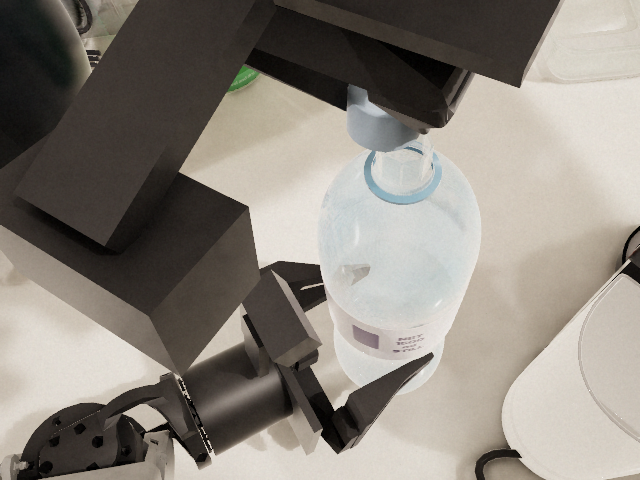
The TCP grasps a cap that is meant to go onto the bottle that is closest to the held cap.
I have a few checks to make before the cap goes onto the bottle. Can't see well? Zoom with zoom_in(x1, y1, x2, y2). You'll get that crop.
zoom_in(320, 30, 510, 220)
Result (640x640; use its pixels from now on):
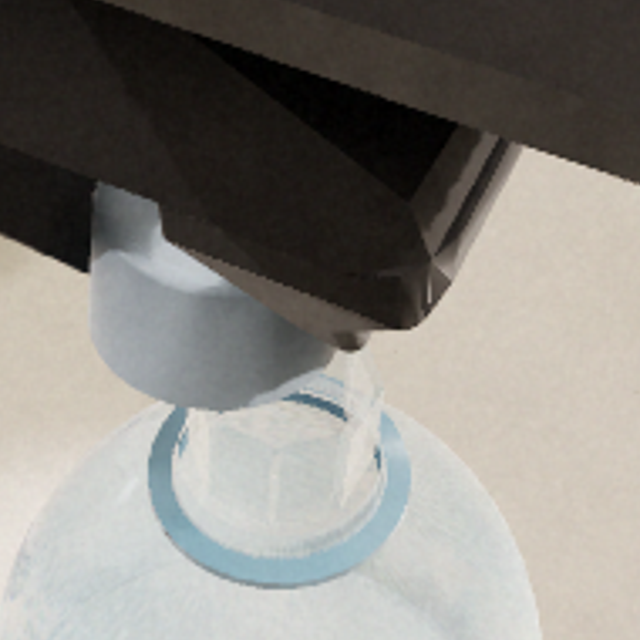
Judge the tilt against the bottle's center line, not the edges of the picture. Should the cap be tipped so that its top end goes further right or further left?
left
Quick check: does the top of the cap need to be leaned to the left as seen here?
Yes.
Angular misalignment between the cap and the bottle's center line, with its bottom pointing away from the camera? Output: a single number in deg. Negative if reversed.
-6
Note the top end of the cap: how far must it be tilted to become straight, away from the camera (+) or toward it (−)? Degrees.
-6°
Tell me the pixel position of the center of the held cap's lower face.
(214, 316)
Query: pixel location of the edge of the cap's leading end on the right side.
(343, 323)
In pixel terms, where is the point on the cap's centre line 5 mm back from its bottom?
(217, 282)
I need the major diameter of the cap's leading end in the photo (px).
256 px
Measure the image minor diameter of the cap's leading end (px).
182 px
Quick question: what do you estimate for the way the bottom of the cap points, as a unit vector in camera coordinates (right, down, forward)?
[0.03, 0.55, 0.83]
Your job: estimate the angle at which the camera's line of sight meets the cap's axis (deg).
46 degrees
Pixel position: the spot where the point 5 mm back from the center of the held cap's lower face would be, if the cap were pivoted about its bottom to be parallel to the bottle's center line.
(215, 286)
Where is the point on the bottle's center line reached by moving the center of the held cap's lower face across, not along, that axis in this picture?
(291, 316)
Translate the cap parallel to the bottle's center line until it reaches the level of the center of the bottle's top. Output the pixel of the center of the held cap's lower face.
(213, 377)
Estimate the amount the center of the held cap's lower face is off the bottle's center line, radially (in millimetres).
8.5 mm
